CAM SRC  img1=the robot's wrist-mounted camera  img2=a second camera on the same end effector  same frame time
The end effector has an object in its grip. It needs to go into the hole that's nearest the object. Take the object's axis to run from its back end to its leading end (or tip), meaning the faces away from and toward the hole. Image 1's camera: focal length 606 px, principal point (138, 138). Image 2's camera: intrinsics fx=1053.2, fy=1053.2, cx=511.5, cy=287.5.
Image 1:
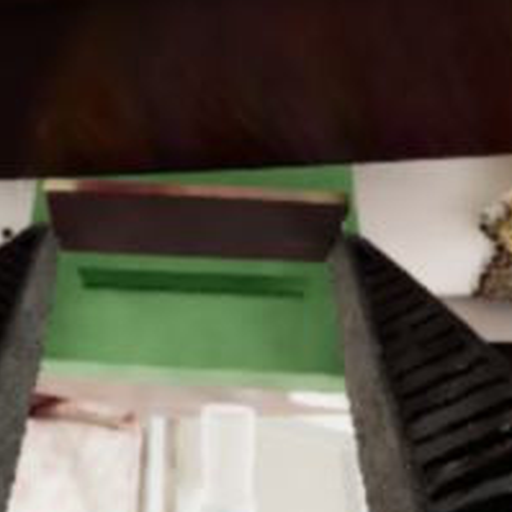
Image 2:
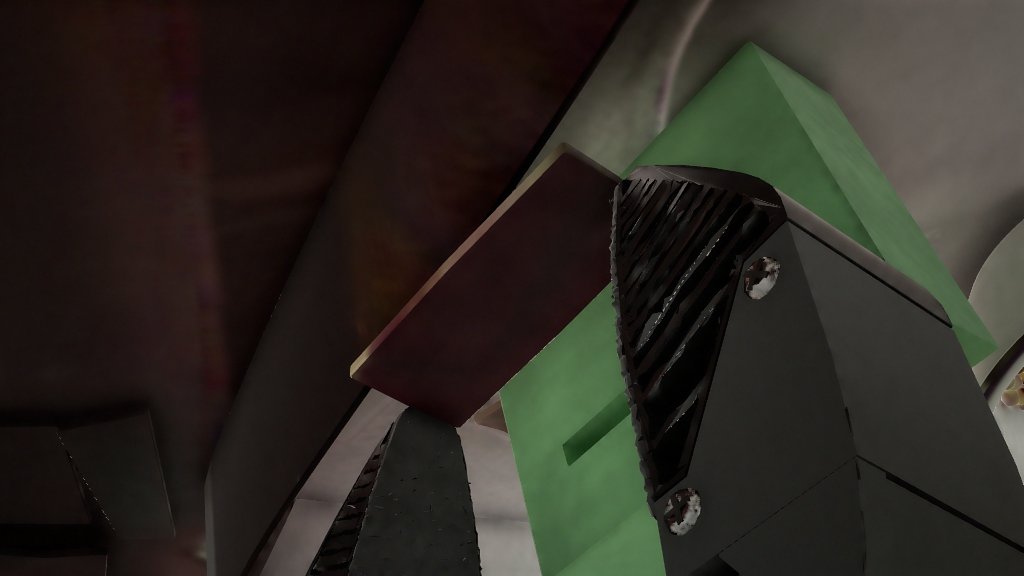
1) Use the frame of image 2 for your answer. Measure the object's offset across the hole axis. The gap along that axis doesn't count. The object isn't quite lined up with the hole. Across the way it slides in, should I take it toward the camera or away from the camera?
away
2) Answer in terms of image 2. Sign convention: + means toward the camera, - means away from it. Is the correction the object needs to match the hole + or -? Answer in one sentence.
The correction is -.
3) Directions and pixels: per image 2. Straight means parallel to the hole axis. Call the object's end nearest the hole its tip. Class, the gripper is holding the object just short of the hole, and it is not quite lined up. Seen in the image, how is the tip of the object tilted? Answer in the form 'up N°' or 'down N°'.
down 7°
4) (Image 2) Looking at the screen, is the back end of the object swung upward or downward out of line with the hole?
upward
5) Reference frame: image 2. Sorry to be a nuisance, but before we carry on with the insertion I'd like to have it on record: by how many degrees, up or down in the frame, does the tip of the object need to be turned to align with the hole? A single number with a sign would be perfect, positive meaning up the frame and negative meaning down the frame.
+7°
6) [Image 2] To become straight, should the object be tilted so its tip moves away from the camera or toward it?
It should be tilted so its tip moves away from the camera.
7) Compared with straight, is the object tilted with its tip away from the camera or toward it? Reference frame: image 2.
It's tilted with its tip toward the camera.
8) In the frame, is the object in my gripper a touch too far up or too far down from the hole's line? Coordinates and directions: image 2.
down
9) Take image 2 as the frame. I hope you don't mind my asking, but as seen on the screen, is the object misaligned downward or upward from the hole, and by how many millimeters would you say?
Downward, 1.4 mm
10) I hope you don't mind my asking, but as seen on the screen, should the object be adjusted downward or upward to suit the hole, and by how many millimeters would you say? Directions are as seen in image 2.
Upward, 1.4 mm
